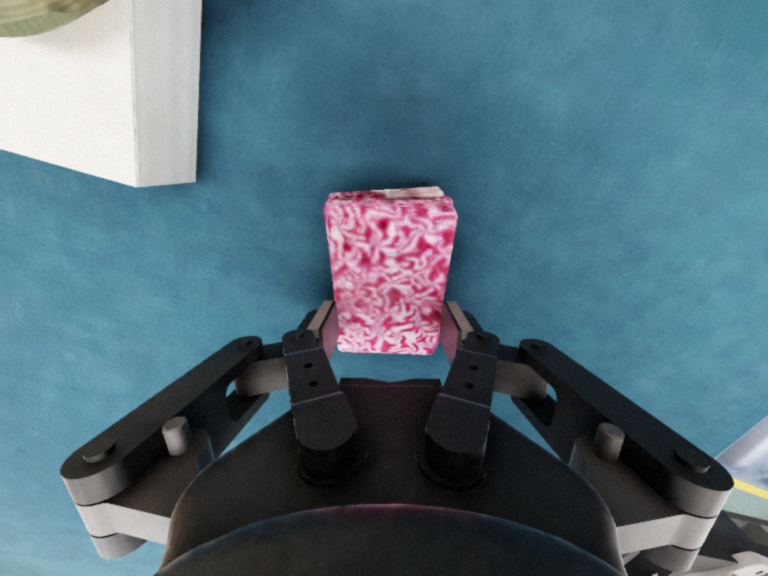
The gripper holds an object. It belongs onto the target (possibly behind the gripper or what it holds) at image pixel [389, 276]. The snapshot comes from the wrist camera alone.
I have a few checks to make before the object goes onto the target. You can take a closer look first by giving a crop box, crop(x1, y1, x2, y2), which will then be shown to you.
crop(210, 120, 540, 450)
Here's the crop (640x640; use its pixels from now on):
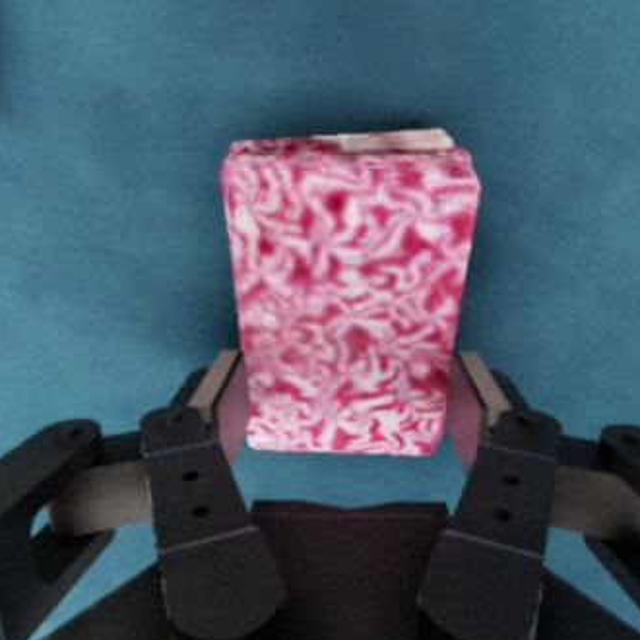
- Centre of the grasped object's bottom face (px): (348, 315)
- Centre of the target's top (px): (348, 303)
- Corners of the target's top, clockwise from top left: (229, 146), (460, 138), (444, 430), (259, 435)
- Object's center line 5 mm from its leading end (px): (348, 325)
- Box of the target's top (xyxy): [229, 138, 460, 435]
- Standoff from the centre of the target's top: 8 mm
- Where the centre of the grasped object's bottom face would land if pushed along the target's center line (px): (348, 305)

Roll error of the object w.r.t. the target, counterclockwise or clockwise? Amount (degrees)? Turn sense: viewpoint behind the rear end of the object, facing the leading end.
0°

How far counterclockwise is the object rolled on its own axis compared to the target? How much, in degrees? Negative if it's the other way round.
0

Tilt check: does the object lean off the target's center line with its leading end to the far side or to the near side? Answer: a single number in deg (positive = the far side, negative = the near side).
-9

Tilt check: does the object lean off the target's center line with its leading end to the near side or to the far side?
Near side

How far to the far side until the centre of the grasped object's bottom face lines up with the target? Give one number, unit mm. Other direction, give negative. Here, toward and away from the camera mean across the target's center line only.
0

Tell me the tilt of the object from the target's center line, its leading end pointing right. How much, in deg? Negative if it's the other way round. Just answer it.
2
